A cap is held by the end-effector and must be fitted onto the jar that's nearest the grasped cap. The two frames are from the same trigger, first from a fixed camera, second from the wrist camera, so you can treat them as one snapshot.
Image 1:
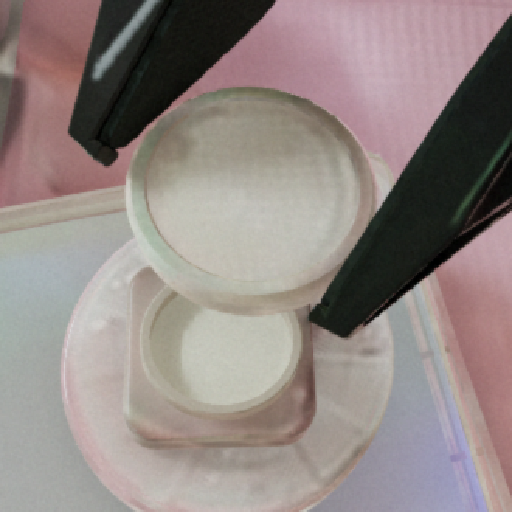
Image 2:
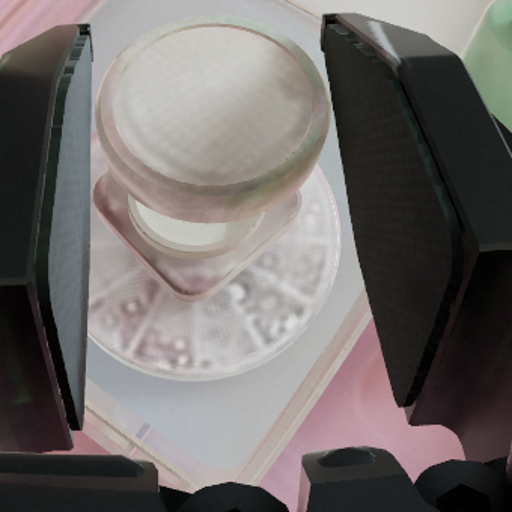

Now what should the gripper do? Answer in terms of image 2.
Tilt the cap's upper end 5° toward the camera, pivoting on its bottom. Shift the cap 1 mm left and 6 mm away from the camera. Then push it straight on.
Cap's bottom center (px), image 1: (253, 205)
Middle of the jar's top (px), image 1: (221, 337)
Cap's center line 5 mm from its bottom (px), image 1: (253, 189)
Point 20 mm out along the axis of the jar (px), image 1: (224, 290)
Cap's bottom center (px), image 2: (212, 125)
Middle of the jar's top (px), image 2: (197, 186)
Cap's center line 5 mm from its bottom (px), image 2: (214, 105)
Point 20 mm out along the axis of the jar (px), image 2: (201, 138)
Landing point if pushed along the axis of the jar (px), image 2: (203, 218)
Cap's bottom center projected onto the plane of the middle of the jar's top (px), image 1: (242, 307)

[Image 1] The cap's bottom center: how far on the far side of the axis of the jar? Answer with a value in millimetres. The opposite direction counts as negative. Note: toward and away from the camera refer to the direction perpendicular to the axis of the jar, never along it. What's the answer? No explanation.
5
